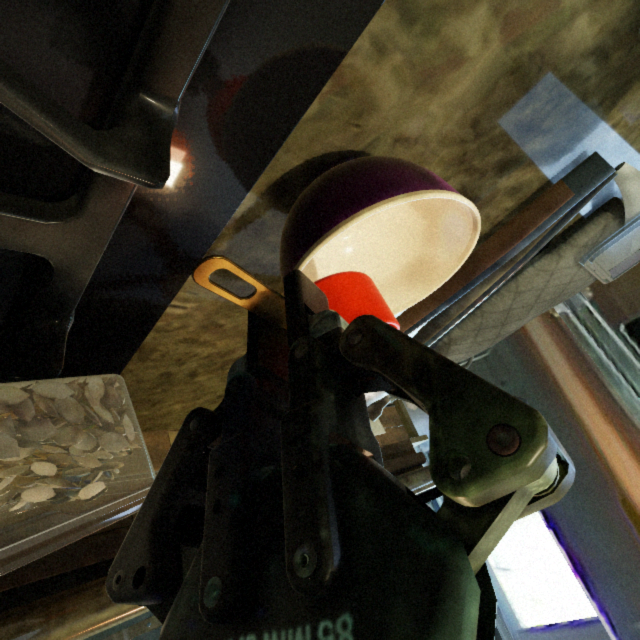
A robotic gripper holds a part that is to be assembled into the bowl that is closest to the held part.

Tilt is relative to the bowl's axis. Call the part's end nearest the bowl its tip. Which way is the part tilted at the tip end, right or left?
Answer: Left
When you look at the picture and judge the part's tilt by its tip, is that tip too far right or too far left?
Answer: The tip is too far left.
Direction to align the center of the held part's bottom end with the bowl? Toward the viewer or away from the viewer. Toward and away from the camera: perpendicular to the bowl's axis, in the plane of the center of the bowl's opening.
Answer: away
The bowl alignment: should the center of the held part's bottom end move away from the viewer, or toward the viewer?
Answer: away
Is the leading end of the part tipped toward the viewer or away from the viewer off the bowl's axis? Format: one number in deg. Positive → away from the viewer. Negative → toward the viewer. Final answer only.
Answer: -3
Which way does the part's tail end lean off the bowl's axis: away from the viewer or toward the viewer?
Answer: away
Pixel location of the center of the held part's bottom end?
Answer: [326, 299]
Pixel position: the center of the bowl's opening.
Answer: [384, 276]
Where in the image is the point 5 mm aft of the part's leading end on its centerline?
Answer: [329, 307]
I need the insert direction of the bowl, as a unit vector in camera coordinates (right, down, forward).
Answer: [-0.35, -0.82, 0.44]
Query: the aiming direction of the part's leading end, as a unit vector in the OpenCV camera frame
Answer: [-0.40, -0.82, 0.41]
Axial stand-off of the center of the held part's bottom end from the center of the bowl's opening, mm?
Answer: 3.7 mm
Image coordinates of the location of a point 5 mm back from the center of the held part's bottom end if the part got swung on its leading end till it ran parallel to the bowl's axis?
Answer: [329, 307]
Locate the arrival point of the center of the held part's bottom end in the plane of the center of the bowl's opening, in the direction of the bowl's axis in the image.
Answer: [323, 294]
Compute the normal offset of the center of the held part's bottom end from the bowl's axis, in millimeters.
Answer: 35.7 mm
